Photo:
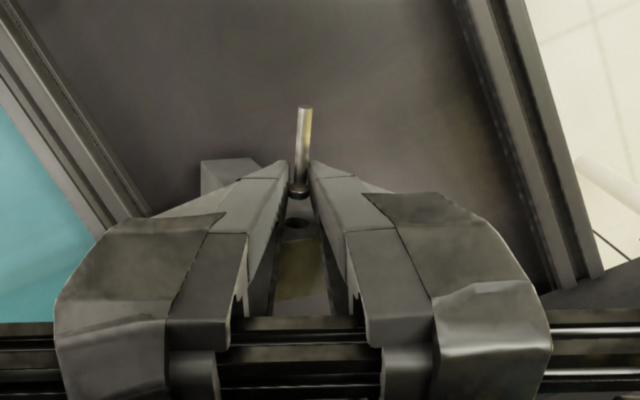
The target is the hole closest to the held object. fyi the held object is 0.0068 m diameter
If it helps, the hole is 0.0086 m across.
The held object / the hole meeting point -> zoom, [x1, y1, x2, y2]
[210, 50, 390, 230]
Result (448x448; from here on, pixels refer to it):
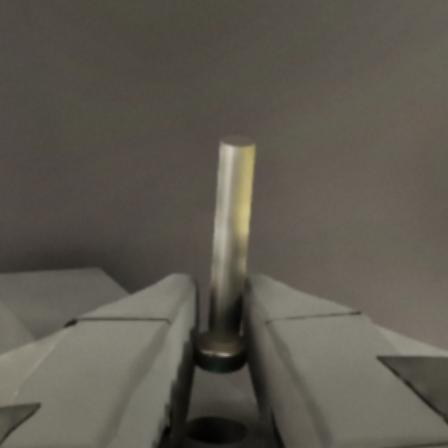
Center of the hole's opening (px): (215, 430)
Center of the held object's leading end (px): (219, 362)
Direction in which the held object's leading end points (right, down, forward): [-0.08, 0.87, 0.48]
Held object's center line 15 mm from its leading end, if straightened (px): (227, 246)
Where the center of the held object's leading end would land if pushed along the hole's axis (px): (213, 438)
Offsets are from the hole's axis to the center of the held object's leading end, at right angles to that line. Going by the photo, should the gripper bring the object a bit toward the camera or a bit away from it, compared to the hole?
A bit away from the camera, 2.7 mm.
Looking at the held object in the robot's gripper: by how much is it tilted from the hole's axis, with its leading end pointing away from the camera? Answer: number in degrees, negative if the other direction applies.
7
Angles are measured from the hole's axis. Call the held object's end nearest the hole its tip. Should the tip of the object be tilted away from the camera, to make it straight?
No
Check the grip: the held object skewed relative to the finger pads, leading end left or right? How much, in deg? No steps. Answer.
5° left
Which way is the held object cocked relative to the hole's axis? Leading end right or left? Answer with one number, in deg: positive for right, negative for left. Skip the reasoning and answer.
0
